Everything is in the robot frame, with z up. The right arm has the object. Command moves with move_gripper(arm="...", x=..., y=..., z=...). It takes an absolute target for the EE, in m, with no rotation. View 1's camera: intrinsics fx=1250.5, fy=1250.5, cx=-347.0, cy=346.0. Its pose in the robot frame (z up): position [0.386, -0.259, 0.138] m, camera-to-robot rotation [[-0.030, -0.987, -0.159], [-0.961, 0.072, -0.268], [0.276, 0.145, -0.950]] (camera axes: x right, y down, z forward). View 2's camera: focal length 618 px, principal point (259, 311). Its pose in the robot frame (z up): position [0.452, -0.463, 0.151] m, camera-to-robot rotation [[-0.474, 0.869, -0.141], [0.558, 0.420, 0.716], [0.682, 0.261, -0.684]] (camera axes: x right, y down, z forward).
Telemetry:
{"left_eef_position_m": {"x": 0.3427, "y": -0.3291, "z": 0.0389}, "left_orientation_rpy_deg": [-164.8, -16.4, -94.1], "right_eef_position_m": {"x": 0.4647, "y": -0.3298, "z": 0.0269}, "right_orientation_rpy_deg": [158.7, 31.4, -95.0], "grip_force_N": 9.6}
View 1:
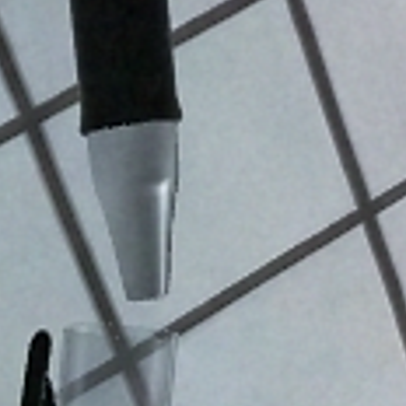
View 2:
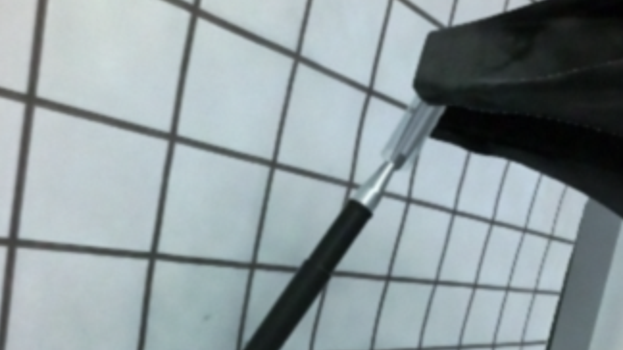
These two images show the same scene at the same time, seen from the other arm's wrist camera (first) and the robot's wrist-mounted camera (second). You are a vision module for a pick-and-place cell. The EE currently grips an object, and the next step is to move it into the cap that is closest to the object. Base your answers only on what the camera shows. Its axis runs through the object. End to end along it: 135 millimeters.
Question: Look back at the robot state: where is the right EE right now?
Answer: {"x": 0.4647, "y": -0.3298, "z": 0.0269}
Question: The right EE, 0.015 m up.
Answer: move_gripper(arm="right", x=0.4647, y=-0.3298, z=0.0419)
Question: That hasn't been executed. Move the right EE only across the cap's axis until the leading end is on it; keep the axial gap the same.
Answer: move_gripper(arm="right", x=0.4648, y=-0.3279, z=0.0261)
